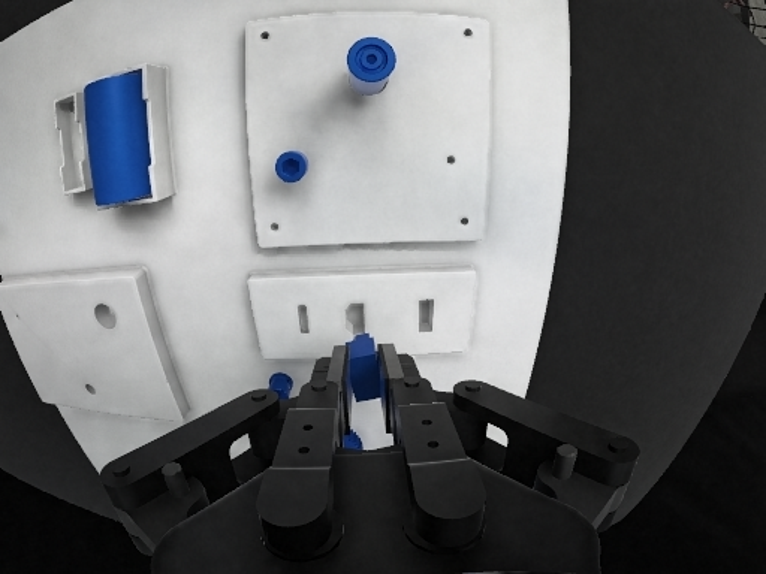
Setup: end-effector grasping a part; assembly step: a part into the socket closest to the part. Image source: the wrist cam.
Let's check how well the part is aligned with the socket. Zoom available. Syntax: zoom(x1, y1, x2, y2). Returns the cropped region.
zoom(290, 270, 450, 430)
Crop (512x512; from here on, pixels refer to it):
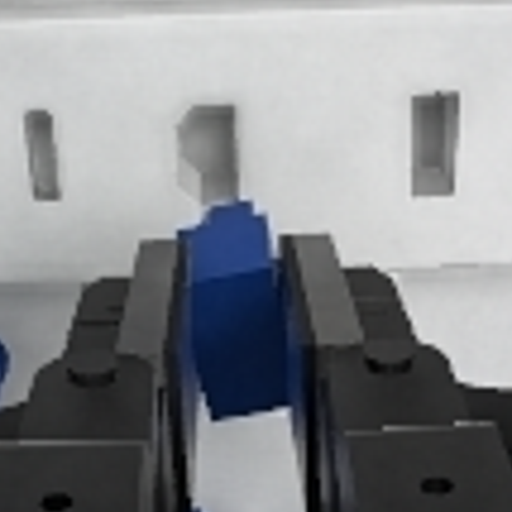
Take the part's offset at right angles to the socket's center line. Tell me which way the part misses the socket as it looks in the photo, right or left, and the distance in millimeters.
Right, 4.4 millimeters
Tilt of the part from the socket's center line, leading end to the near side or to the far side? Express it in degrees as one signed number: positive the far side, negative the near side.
6.8
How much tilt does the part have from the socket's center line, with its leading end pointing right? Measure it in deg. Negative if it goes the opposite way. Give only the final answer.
0.0
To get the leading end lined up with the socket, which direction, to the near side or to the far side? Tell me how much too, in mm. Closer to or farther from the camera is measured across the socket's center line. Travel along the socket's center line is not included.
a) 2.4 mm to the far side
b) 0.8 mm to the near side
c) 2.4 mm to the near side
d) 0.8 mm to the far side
c
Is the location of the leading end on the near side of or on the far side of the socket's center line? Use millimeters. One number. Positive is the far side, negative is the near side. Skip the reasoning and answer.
2.4
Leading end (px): (235, 255)
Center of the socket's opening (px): (205, 157)
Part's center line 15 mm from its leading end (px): (238, 306)
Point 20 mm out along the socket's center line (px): (205, 223)
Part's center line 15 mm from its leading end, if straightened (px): (238, 317)
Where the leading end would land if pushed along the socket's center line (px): (232, 169)
